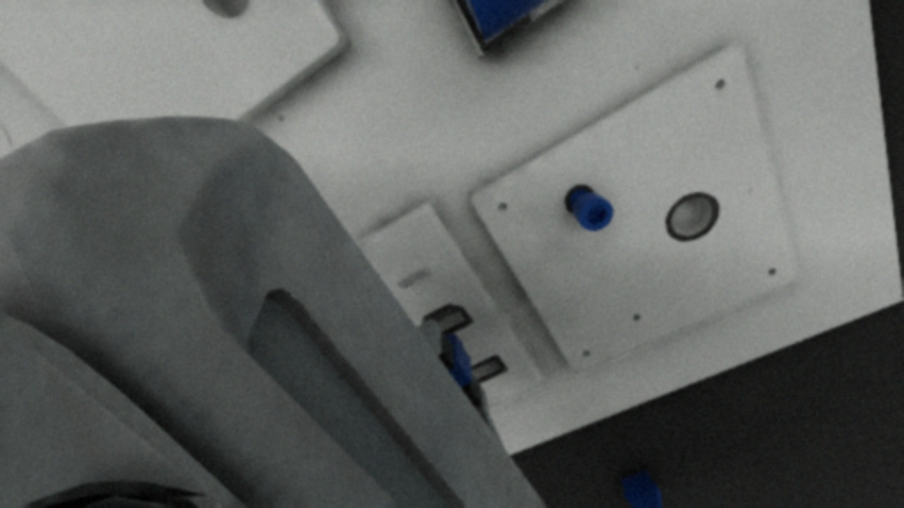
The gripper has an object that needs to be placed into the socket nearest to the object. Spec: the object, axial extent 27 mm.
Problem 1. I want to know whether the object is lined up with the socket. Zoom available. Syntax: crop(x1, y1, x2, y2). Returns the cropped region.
crop(360, 240, 540, 420)
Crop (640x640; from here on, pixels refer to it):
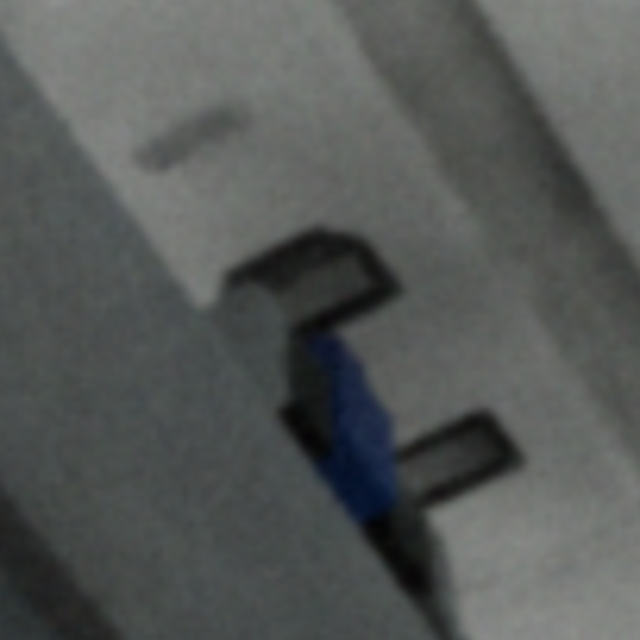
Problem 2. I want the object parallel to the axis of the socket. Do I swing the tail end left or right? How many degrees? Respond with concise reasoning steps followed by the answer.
Leading end at [294, 378]
10 mm back along its center line: [291, 422]
If it were straight, that would be at [292, 431]
The difference has a component of 0.9 px left
At about 8.21 px/mm, that's 0.9 / 8.21 = 0.1 mm
Its tail end leans asin(0.1 / 10) = 1° that way, so its leading end points right
=> right, 1°
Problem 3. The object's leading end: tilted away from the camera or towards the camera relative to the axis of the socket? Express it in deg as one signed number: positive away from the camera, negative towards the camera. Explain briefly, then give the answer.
If it were straight, the object would be seen about 39° from end-on
It's seen about 32° from end-on
Its tail end leans 39 - 32 = 7° towards the camera, so its leading end points away from the camera
=> 7
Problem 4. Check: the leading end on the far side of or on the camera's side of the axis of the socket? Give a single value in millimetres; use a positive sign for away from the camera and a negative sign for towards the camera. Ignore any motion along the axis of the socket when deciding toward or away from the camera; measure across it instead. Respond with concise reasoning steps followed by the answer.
Leading end at [294, 378], socket at [300, 291]
Gap along the axis ≈ 13.0 mm
Pushed straight in, it lands at [296, 317]
Its miss has a component of 25.7 px away from the camera
Scale that way ≈ 6.02 px/mm
Offset = 25.7 / 6.02 = 4.3 mm
=> 4.3
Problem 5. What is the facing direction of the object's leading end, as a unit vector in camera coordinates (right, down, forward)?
[0.01, -0.30, 0.95]
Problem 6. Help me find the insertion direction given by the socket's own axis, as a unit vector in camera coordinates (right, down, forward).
[0.00, -0.42, 0.91]
